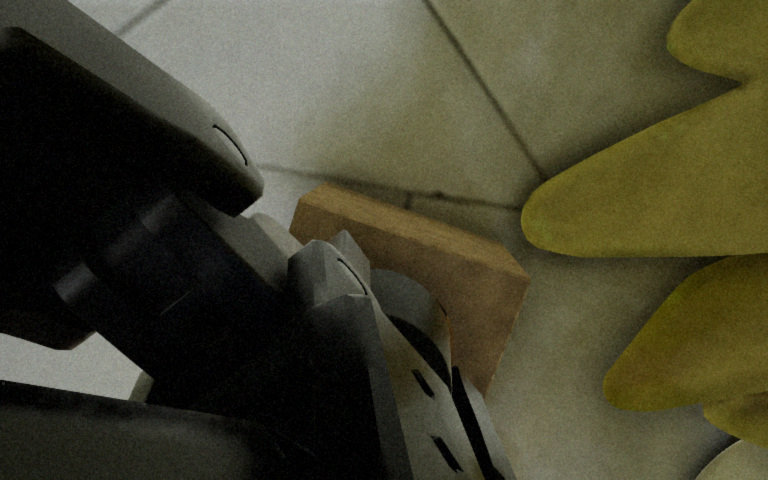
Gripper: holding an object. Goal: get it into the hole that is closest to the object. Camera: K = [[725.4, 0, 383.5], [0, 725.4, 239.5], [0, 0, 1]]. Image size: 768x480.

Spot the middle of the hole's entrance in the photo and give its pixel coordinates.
(375, 347)

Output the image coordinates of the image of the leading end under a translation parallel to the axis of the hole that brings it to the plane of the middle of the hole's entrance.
(378, 316)

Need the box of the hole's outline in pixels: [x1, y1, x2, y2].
[296, 270, 454, 422]

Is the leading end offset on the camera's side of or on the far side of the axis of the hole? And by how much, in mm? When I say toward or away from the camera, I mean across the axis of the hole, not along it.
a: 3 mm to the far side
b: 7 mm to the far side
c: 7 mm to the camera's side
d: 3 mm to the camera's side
c

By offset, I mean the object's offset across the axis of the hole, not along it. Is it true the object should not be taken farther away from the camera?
No

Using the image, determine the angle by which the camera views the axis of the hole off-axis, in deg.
17

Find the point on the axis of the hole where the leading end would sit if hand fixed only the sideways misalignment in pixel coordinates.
(371, 373)

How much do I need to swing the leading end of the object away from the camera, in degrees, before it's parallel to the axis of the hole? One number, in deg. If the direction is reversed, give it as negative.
5

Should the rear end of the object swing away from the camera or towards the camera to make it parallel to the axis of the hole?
towards

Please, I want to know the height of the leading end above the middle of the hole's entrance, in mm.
16

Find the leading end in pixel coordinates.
(374, 338)

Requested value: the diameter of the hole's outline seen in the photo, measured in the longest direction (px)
159

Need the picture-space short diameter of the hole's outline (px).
151

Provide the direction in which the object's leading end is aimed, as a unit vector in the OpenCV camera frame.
[0.05, -0.23, 0.97]
